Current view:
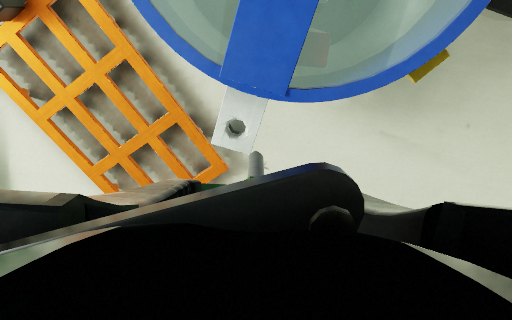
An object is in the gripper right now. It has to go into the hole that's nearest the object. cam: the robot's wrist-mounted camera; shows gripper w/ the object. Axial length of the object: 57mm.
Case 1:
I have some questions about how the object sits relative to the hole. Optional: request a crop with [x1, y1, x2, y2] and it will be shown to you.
[200, 80, 310, 190]
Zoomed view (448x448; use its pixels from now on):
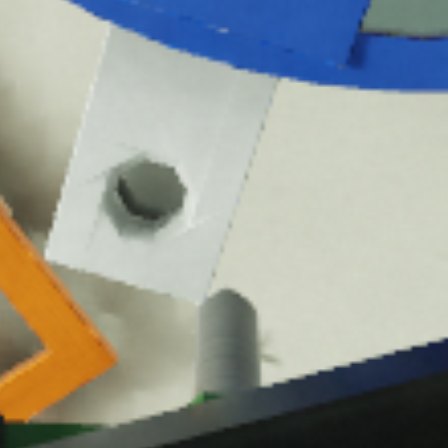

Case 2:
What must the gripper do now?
Tilt the object's tail end 5° toward the viewer, pivoting on its leading end. Move the object 8.4 mm to the left and 5.0 mm toward the viewer. Then guide it straight in.
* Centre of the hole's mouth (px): [150, 198]
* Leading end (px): [226, 296]
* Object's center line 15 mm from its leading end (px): [227, 374]
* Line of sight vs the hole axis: 19°
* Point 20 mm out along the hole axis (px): [139, 268]
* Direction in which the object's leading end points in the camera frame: [0.00, -0.48, 0.88]
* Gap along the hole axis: 13.0 mm
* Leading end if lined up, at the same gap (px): [144, 242]
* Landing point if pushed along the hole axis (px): [226, 249]
